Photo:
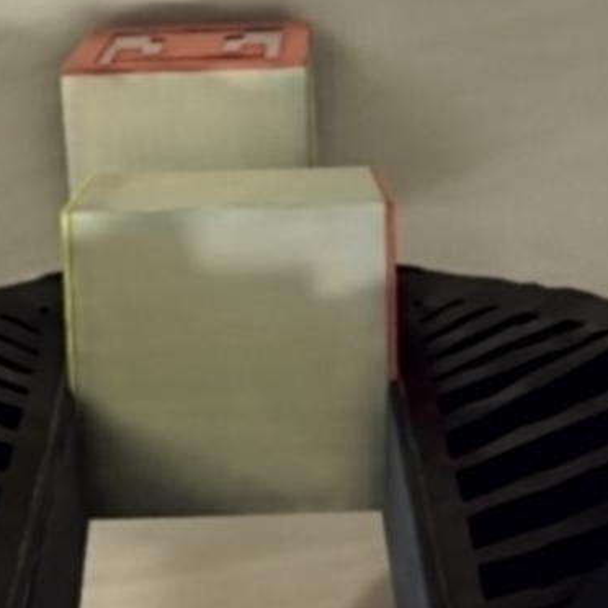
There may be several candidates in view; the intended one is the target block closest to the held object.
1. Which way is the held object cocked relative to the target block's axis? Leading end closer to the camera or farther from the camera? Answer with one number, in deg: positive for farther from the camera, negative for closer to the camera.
+7

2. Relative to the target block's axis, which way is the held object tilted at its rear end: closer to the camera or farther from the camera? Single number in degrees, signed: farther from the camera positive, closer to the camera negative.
-7

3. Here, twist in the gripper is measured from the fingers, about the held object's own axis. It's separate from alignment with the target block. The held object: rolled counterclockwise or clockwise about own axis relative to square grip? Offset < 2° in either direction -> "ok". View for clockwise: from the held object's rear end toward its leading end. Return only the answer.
ok

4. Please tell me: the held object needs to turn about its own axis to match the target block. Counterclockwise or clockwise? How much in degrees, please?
counterclockwise, 1°

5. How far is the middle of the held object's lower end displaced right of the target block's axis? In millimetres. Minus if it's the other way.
+9

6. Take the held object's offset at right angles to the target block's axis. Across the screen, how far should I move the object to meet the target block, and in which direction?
9 mm to the left

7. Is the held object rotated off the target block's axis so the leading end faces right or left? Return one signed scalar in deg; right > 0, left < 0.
-1

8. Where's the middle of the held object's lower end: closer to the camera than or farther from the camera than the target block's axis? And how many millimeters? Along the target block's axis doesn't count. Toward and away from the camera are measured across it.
farther, 3 mm

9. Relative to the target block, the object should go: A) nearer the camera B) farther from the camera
A
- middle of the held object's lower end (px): (237, 306)
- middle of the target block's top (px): (190, 189)
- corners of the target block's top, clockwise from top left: (58, 68), (306, 59), (317, 306), (78, 314)
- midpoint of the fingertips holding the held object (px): (234, 270)
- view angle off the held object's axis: 11°
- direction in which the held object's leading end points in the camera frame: [-0.03, -0.16, 0.99]

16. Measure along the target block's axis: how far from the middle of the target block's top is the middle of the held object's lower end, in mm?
Unclear from nearly end-on: probably 23 to 48 mm. A look from the side would settle it.
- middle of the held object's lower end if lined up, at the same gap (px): (167, 257)
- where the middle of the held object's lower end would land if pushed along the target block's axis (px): (252, 232)
